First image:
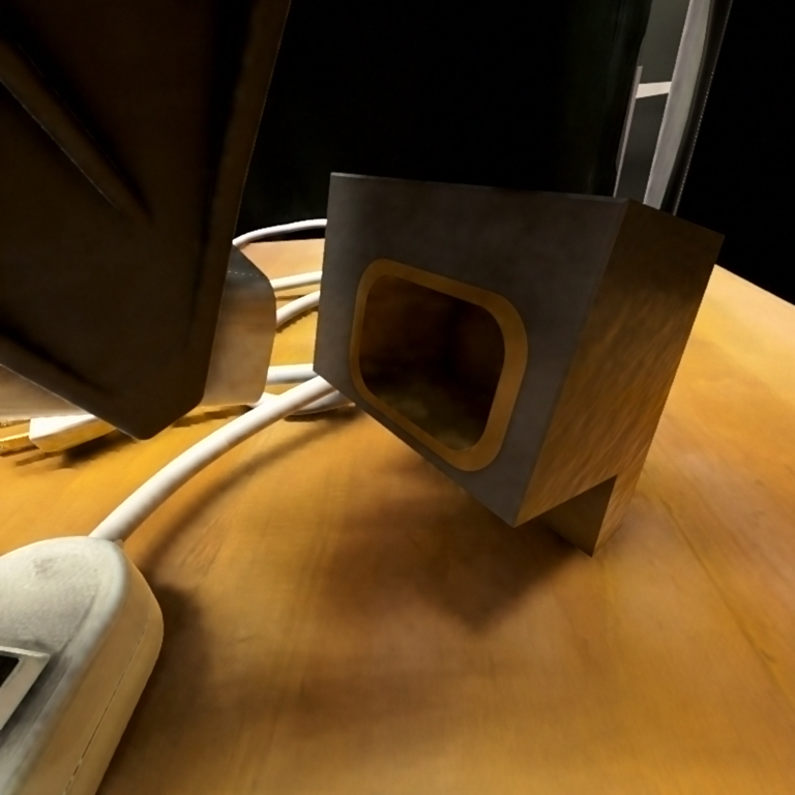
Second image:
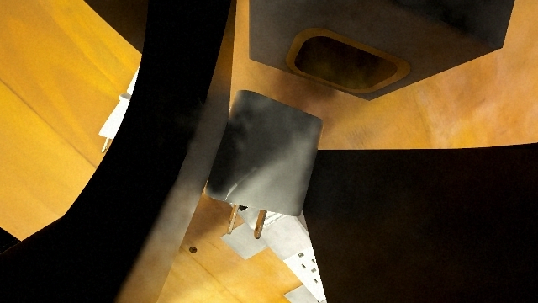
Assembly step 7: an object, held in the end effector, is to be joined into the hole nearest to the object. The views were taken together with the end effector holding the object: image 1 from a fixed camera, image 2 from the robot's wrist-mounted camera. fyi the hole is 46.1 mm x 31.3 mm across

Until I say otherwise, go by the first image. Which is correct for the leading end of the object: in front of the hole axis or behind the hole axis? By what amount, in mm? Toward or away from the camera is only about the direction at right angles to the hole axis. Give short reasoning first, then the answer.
The first image: leading end at [235, 314], hole at [417, 357]
The second image: leading end at [277, 113], hole at [340, 67]
Let g be the gap along the axis, d the offset away from the first image's camera, and s the offset downward in the first image
s ≈ -10.9 mm
In the first image it looks 38.9 mm out along the axis: 0.75 g + 0.66 d + 0.05 s = 38.9
In the second image it looks -22.0 mm across the axis (right is positive): -1.0 d - 0.06 s = -22.0
Solving: g = 32.7 mm, d = 22.7 mm
=> 22.7 mm behind

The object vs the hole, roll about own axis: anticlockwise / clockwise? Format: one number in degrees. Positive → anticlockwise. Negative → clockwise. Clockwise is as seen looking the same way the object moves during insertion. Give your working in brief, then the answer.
Across its leading end, its midline runs from [228, 368] to [244, 253]
Matched to the hole, that would run from [230, 372] to [241, 251]
So it's rolled about 8° clockwise
=> -8

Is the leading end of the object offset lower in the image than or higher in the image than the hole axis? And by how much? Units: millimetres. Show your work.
Leading end at [235, 314], hole at [417, 357]
Gap along the axis ≈ 32.6 mm
Pushed straight in, it lands at [359, 314]
Its miss has a component of 44.5 px toward the top of the picture
Scale that way ≈ 4.07 px/mm
Offset = 44.5 / 4.07 = 10.9 mm
=> 10.9 mm higher

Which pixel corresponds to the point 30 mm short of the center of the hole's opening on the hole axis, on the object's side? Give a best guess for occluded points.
[296, 367]

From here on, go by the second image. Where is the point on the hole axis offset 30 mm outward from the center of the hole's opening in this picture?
[324, 124]

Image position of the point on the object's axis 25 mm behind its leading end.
[263, 164]

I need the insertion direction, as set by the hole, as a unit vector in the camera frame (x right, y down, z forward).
[0.27, -0.96, 0.02]

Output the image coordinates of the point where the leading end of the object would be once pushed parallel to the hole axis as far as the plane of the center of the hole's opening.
[296, 47]
